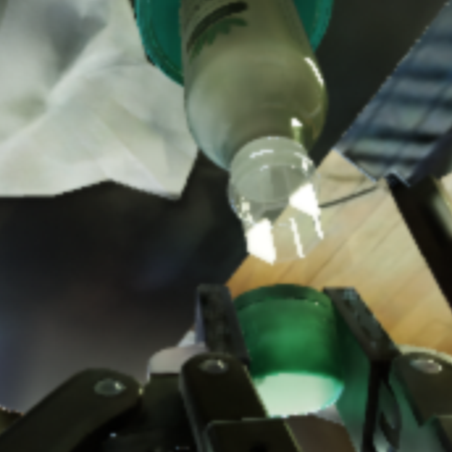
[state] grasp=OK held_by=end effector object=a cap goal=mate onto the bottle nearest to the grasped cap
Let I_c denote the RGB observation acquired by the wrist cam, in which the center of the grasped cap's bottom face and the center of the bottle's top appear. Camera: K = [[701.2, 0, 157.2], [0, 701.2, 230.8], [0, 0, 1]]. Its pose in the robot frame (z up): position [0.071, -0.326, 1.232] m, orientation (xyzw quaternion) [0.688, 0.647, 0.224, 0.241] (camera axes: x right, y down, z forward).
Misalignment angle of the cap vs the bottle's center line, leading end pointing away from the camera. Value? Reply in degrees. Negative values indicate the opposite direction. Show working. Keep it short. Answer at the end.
If it were straight, the cap would be seen about 46° from end-on
It's seen about 61° from end-on
Its tail end leans 61 - 46 = 15° away from the camera, so its leading end points toward the camera
So: -15
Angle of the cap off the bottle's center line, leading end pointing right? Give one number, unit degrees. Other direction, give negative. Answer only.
3
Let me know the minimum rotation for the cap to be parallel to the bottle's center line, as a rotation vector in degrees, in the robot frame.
[-1, -15, 0]
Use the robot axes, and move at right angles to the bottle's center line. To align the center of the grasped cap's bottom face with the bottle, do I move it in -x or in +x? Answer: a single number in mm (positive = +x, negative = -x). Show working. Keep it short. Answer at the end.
Move right ≈ 5.2 mm, along [-0.19, 0.98, 0.00]
Move away from the camera ≈ -2.2 mm, along [0.98, 0.19, 0.00]
x: 5.2 × -0.19 + -2.2 × 0.98 = -3.1 mm
So: -3.1
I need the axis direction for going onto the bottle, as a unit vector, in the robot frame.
[0.00, 0.00, -1.00]
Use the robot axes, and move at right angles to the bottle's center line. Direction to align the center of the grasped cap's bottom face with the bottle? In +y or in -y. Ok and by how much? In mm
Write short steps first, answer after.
Move right ≈ 5.2 mm, along [-0.19, 0.98, 0.00]
Move away from the camera ≈ -2.2 mm, along [0.98, 0.19, 0.00]
y: 5.2 × 0.98 + -2.2 × 0.19 = 4.7 mm
So: 4.7 mm +y
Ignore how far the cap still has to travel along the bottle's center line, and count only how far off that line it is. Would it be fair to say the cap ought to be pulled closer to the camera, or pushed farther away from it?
pulled
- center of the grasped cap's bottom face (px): (277, 312)
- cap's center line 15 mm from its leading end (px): (284, 371)
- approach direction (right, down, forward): [0.00, -0.62, 0.78]
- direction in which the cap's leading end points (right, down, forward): [0.00, -0.80, 0.60]
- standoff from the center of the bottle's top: 25.2 mm
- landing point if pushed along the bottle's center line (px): (265, 243)
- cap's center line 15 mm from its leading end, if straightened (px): (286, 361)
